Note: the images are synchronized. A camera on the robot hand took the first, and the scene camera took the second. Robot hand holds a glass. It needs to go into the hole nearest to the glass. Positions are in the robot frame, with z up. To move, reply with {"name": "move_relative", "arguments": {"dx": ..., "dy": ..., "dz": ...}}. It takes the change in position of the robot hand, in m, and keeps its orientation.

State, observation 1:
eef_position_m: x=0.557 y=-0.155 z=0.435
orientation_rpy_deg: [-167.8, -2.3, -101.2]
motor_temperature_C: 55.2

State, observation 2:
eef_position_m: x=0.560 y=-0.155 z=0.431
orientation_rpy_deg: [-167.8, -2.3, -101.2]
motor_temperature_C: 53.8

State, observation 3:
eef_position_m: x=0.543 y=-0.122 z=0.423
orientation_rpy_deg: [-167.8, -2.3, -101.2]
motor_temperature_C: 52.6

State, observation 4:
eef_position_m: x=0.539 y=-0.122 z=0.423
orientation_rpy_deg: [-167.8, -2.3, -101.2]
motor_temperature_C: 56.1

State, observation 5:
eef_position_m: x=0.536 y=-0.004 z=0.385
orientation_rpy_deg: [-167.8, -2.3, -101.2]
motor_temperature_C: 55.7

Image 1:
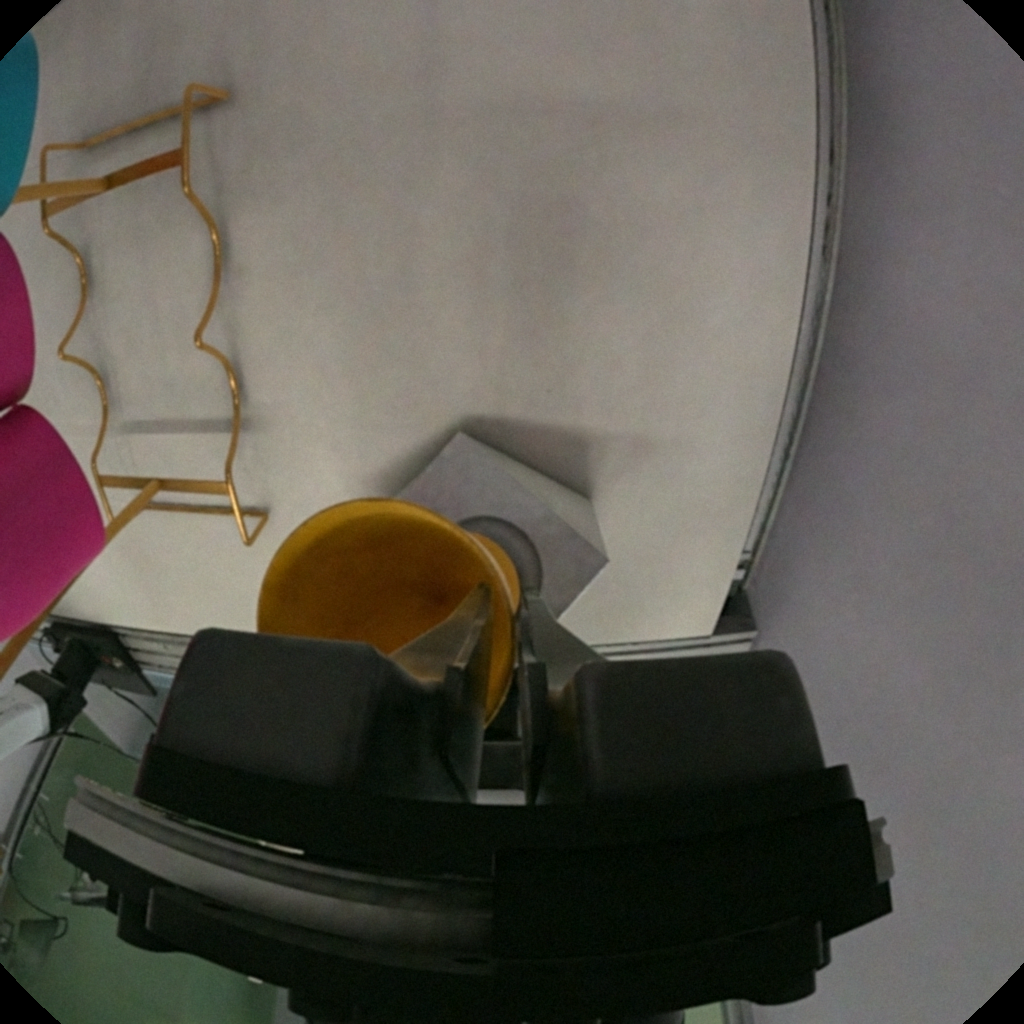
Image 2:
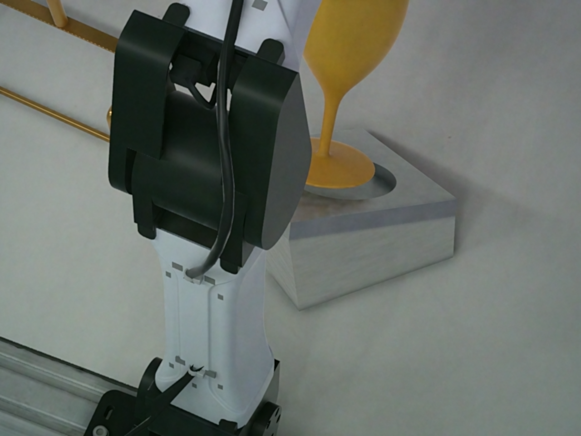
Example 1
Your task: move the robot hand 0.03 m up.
{"name": "move_relative", "arguments": {"dx": 0.000, "dy": 0.000, "dz": 0.030}}
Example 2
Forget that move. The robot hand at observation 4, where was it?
x=0.539 y=-0.122 z=0.423
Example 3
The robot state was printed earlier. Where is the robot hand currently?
x=0.536 y=-0.004 z=0.385
